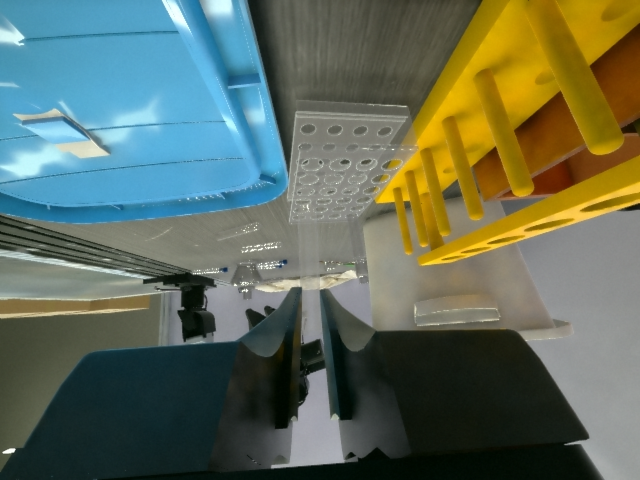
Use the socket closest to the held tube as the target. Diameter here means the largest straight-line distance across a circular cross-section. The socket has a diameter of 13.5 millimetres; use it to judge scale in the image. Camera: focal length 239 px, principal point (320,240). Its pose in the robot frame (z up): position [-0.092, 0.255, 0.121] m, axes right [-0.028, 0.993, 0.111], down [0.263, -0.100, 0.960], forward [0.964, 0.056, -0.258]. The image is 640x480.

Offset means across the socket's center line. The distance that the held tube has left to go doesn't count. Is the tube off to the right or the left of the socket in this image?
The left
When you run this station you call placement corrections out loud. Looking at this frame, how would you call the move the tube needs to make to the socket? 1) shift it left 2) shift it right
2
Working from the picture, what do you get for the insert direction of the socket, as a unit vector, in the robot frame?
[0.00, 0.00, -1.00]
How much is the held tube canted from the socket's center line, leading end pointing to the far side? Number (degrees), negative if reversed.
-10
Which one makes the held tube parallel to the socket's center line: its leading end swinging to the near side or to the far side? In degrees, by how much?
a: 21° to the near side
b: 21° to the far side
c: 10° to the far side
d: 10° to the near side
c
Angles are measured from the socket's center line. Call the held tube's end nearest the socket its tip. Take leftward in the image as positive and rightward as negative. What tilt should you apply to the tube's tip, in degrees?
4°
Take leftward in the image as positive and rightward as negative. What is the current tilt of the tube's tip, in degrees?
-4°
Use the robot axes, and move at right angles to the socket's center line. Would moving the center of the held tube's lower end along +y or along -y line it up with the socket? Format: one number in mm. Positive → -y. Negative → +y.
-6.2
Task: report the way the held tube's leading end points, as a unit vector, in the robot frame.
[-0.17, 0.06, -0.98]
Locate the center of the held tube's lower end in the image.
(306,203)
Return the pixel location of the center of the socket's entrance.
(312,165)
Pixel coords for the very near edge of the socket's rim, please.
(312,158)
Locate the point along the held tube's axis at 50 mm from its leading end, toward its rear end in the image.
(310,284)
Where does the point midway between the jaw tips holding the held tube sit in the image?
(310,286)
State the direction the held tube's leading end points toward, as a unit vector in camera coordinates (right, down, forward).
[-0.04, -0.99, 0.09]
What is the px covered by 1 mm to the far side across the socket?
0.9
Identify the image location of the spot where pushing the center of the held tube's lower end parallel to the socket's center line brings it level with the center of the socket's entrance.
(302,166)
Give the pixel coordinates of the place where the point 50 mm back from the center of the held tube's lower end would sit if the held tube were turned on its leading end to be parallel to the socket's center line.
(315,284)
